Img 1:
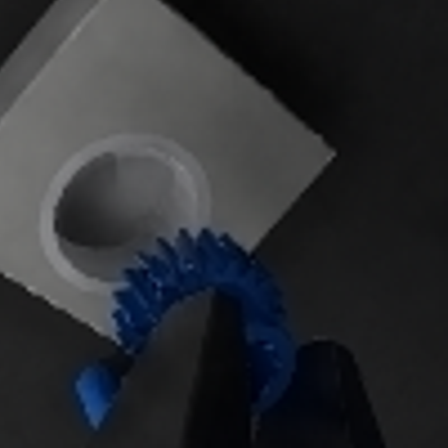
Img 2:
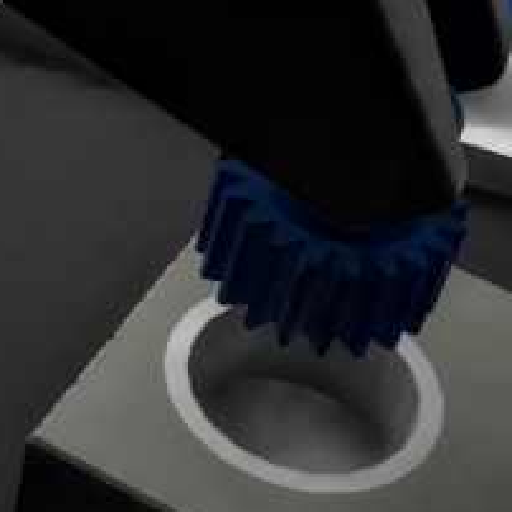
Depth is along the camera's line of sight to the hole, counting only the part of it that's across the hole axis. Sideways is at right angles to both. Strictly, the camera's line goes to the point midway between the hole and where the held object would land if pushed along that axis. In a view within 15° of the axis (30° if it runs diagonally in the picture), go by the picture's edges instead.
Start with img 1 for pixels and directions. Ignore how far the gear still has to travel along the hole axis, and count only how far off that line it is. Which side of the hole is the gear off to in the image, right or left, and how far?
Right, 1 mm
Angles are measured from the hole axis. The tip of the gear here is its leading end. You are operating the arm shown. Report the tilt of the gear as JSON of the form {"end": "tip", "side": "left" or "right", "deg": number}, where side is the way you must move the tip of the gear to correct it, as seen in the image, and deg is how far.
{"end": "tip", "side": "right", "deg": 2}
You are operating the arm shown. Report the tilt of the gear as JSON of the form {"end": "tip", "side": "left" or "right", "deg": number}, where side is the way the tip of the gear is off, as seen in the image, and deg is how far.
{"end": "tip", "side": "left", "deg": 2}
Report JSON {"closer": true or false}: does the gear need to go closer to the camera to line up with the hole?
{"closer": true}
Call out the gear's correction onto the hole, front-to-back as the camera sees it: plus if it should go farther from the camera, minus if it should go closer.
-5 mm
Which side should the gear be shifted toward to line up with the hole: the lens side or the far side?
the lens side
